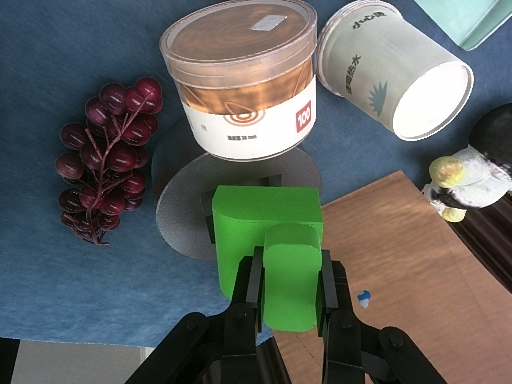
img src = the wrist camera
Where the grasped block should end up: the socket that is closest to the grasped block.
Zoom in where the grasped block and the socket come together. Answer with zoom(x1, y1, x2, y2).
zoom(150, 110, 390, 350)
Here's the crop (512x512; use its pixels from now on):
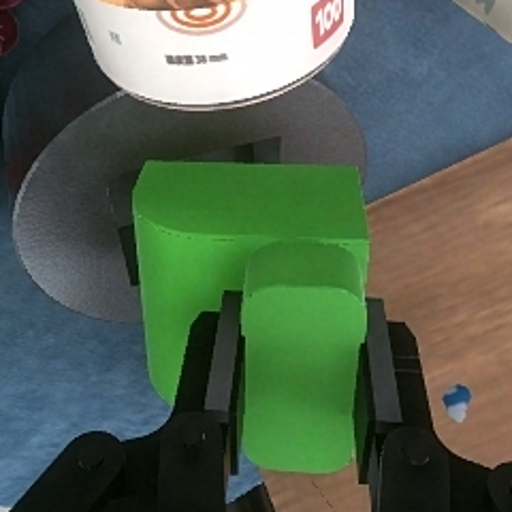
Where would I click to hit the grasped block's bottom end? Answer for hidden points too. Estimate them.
(250, 251)
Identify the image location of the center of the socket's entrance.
(201, 216)
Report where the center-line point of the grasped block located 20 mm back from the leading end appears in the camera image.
(246, 291)
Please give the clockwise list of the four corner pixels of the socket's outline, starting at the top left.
(103, 177), (280, 135), (279, 247), (131, 286)
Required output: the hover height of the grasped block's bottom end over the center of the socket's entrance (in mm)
40.4 mm
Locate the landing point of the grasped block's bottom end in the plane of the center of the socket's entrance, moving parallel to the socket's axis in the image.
(215, 164)
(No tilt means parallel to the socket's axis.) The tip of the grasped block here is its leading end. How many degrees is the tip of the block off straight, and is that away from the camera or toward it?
23°, away from the camera
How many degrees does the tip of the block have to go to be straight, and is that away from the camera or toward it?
23°, toward the camera
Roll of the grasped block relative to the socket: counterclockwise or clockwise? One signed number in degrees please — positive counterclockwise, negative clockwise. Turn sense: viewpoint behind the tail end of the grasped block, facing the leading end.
-3
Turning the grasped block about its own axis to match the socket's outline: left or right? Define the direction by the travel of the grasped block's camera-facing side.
left
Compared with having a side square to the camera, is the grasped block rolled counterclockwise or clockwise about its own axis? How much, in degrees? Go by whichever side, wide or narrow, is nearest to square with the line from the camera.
counterclockwise, 6°
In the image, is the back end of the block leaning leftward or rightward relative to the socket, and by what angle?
Leftward, 17°
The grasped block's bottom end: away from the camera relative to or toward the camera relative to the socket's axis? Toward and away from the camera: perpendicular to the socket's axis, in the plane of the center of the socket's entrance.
toward
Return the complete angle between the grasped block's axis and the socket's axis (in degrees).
28°
